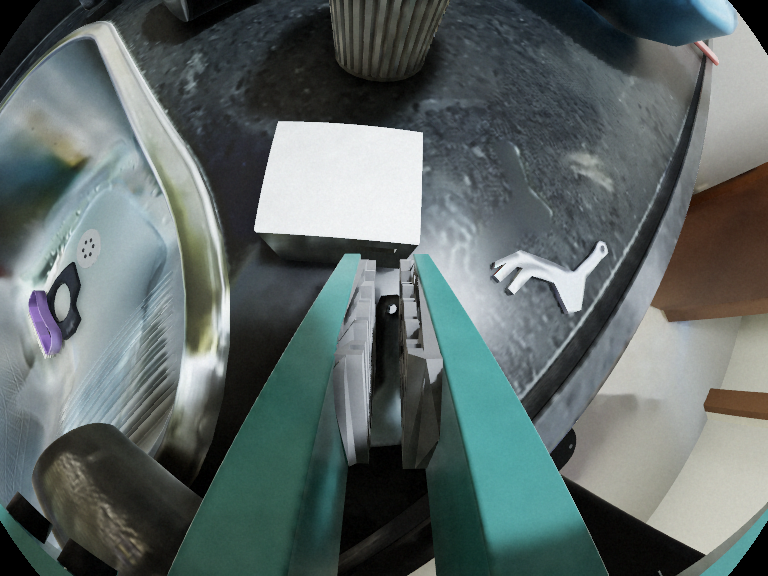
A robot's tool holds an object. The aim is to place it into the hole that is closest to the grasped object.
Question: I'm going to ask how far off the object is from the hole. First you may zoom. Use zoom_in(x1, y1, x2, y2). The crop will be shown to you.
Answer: zoom_in(290, 210, 500, 420)
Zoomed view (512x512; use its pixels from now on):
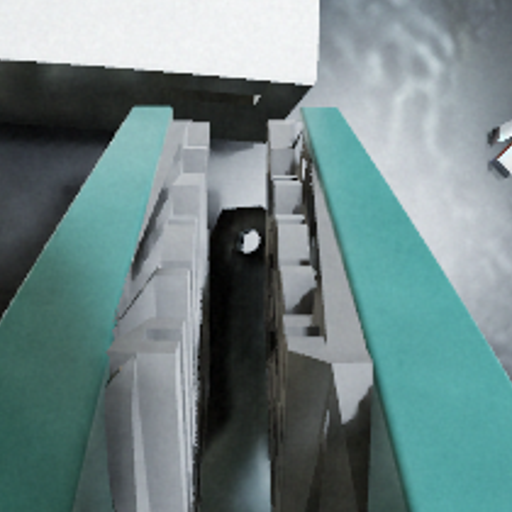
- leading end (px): [251, 206]
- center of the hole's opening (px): [209, 96]
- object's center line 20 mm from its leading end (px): [240, 378]
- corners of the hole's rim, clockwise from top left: [161, 87], [260, 96], [254, 106], [160, 97]
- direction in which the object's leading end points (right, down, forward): [0.07, -0.99, 0.13]
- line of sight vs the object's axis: 84°
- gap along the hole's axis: 13 mm
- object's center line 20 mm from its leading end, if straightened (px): [240, 378]
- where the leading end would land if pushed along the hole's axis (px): [258, 100]
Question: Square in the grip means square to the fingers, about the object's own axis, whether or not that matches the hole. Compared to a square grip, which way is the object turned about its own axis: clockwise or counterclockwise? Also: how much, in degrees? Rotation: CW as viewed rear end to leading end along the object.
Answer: counterclockwise, 13°
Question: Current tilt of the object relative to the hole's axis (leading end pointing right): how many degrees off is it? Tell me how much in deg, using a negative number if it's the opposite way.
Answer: 0
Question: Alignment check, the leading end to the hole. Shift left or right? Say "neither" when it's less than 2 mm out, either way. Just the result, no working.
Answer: left
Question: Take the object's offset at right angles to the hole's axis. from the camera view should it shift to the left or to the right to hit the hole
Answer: to the left
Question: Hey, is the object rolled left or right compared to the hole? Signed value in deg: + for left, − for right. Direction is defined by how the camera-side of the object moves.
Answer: 19
